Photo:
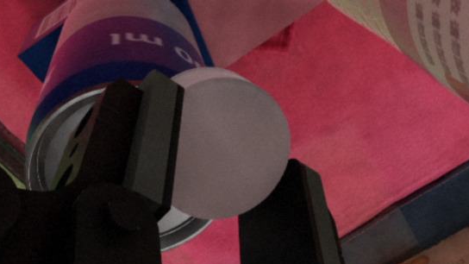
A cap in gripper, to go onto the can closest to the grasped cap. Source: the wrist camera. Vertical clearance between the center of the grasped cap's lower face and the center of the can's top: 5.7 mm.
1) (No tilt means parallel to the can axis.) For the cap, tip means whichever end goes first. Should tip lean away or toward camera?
toward
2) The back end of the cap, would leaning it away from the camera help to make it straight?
Yes
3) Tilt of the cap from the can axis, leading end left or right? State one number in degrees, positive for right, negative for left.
-8.7
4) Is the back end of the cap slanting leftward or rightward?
It slants rightward.
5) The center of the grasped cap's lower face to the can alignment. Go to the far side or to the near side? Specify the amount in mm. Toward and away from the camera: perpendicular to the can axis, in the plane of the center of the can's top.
far side, 11.5 mm
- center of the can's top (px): (133, 174)
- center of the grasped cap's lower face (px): (205, 134)
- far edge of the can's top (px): (146, 239)
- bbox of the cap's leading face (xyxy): [137, 66, 268, 196]
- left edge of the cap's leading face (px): (138, 147)
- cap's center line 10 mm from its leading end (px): (217, 146)
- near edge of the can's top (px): (118, 96)
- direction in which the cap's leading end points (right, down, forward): [-0.35, -0.31, 0.88]
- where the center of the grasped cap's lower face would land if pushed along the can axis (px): (202, 123)
